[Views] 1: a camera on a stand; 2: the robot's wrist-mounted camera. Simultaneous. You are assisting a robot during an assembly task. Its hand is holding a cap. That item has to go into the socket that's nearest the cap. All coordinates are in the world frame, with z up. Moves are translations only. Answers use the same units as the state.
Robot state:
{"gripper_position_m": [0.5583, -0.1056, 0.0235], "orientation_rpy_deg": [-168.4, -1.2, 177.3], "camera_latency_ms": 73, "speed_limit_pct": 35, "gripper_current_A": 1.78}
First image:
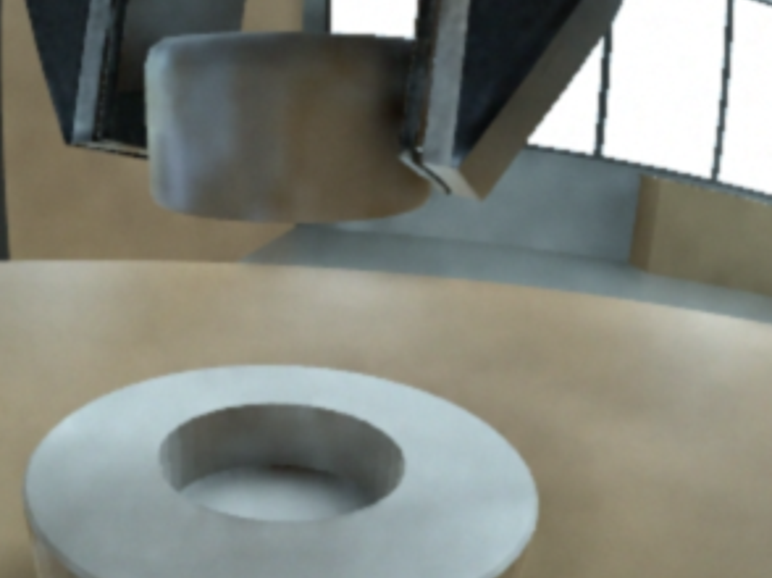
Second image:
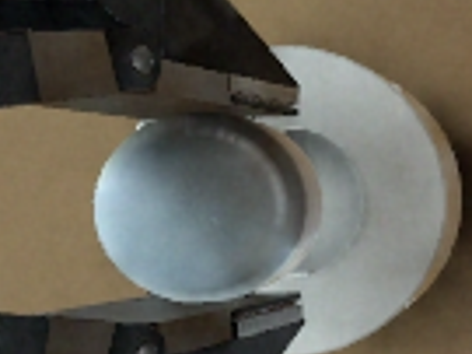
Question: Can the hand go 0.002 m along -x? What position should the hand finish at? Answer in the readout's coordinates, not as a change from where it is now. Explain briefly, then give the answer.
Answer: Now at [0.5583, -0.1056, 0.0235]
Move by [-0.0020, 0.0000, 0.0000]
x: 0.5583 - 0.0020 = 0.5563
y: -0.1056 + 0.0000 = -0.1056
z: 0.0235 + 0.0000 = 0.0235
Answer: [0.5563, -0.1056, 0.0235]

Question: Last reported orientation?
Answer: [-168.4, -1.2, 177.3]
